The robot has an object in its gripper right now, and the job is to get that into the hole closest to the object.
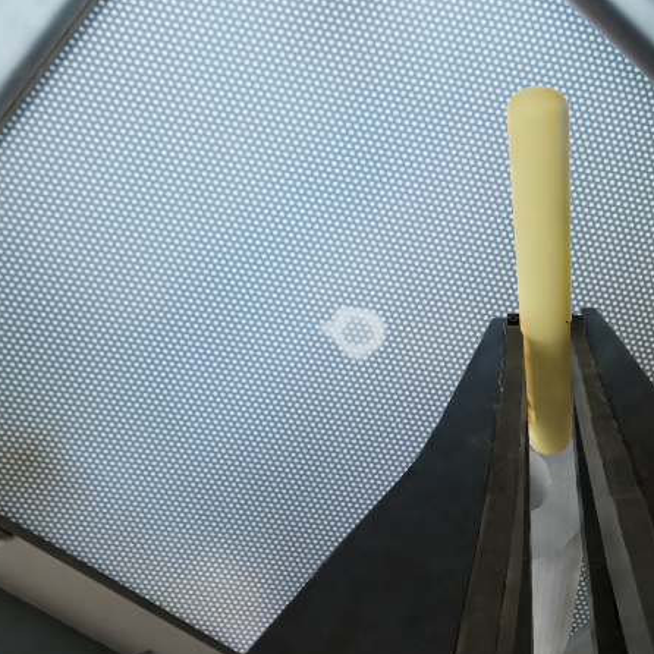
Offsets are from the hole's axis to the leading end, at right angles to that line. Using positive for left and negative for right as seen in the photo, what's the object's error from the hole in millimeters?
-5.3 mm

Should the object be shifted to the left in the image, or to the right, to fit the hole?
It should be shifted to the left.

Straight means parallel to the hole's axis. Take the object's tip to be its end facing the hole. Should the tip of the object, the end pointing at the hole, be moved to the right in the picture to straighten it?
No

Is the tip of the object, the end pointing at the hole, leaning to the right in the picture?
Yes

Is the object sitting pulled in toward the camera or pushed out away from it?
Pulled in toward the camera, 2.6 mm.

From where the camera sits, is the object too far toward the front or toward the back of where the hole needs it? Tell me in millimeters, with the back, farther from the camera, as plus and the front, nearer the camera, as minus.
-2.6 mm
